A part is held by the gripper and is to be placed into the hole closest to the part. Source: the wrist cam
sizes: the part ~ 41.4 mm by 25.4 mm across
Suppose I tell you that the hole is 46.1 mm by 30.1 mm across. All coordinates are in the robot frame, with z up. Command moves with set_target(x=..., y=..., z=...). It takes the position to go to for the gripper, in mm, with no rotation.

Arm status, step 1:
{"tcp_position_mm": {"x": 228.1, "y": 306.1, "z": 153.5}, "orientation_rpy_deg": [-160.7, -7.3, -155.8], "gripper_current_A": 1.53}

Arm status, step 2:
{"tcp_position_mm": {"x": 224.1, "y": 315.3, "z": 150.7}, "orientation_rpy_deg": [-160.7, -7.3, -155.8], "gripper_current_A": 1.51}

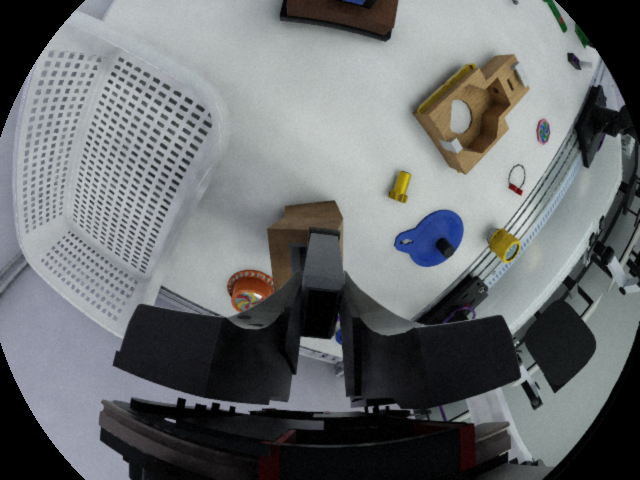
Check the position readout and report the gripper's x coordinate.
224.1

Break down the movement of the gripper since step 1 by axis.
{"x": -4.0, "y": 9.2, "z": -2.8}
